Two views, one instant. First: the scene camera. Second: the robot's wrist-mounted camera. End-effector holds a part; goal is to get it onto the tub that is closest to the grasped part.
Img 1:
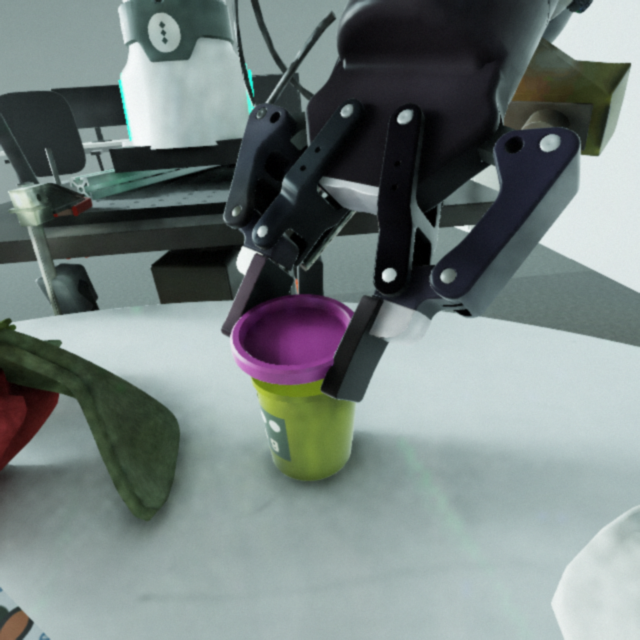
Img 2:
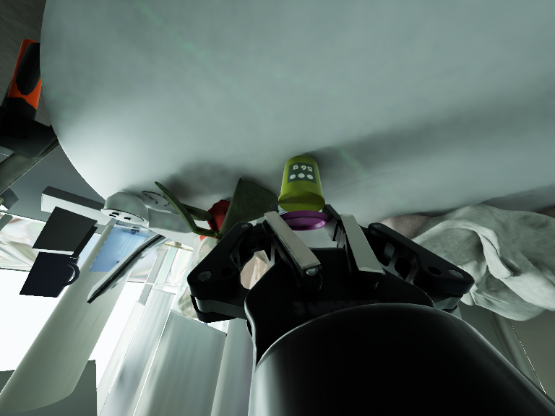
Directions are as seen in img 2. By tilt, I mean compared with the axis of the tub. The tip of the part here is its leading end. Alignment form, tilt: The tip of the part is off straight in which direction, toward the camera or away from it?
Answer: The tip is off straight by 8° toward the camera.
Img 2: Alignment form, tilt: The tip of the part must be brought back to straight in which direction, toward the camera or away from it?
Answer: The tip must be brought back 8° away from the camera.
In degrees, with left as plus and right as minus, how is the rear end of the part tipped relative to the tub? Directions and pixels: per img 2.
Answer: -5°
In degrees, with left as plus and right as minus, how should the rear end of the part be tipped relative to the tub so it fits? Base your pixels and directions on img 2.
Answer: +5°
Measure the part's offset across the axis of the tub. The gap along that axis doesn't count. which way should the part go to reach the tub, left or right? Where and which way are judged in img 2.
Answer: left
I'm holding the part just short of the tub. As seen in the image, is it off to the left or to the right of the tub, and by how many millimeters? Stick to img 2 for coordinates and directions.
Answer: To the right, 1 mm
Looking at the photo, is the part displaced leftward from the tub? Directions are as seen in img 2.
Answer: No
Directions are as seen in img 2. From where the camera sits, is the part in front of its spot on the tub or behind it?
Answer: behind
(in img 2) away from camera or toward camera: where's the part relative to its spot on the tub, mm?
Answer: away from camera, 6 mm
